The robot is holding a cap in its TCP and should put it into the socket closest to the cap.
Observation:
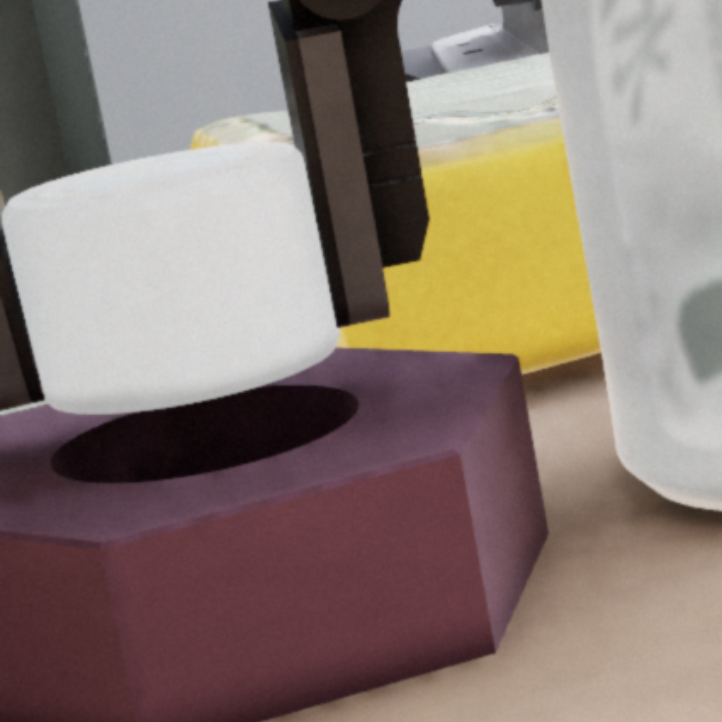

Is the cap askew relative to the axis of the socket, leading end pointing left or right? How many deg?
Right, 0.3°

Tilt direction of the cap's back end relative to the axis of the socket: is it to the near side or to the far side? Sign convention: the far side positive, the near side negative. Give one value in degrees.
1.0

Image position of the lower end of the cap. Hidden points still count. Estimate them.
x=192, y=371

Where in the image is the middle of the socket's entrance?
x=205, y=431

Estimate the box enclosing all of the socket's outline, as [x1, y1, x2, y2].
[51, 385, 358, 483]

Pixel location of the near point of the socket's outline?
x=213, y=471

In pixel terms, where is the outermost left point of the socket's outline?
x=48, y=463

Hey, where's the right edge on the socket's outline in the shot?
x=359, y=400

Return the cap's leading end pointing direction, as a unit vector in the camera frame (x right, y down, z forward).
[0.17, 0.96, 0.21]

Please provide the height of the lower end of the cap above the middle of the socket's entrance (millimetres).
7.4 mm

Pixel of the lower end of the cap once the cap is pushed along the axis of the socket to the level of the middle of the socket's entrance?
x=204, y=428

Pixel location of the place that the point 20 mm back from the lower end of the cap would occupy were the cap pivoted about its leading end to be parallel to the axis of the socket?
x=161, y=213

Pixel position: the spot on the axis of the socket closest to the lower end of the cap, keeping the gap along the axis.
x=193, y=374
